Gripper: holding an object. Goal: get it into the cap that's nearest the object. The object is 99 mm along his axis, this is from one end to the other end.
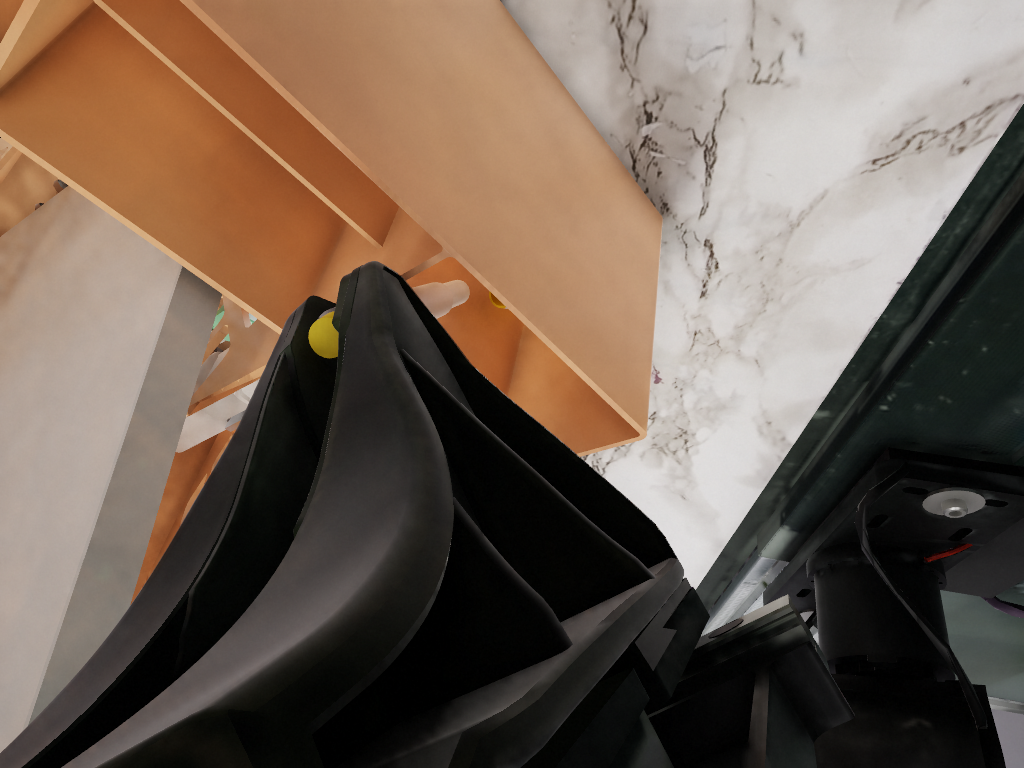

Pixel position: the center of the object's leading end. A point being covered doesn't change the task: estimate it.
(457, 292)

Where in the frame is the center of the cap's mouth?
(501, 293)

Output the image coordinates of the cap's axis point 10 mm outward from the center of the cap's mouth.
(488, 293)

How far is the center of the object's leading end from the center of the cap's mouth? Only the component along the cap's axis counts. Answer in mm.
25.1 mm

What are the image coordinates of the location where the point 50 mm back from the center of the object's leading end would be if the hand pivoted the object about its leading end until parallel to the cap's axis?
(359, 291)

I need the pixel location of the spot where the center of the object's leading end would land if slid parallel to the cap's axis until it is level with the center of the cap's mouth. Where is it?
(493, 292)

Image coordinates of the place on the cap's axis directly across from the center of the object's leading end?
(467, 293)

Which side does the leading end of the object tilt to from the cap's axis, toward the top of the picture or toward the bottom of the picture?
up

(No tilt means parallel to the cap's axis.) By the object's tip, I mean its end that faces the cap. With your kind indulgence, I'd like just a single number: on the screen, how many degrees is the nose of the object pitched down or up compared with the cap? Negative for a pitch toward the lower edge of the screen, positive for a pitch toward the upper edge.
+5°

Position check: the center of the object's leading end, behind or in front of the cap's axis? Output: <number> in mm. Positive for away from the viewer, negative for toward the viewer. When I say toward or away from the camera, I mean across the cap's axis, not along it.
+3.3

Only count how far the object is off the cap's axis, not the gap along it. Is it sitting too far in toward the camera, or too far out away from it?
Too far out away from it

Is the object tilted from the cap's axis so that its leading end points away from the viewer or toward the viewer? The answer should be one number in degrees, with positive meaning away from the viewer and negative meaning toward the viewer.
+16

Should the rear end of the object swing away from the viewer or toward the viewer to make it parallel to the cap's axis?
away
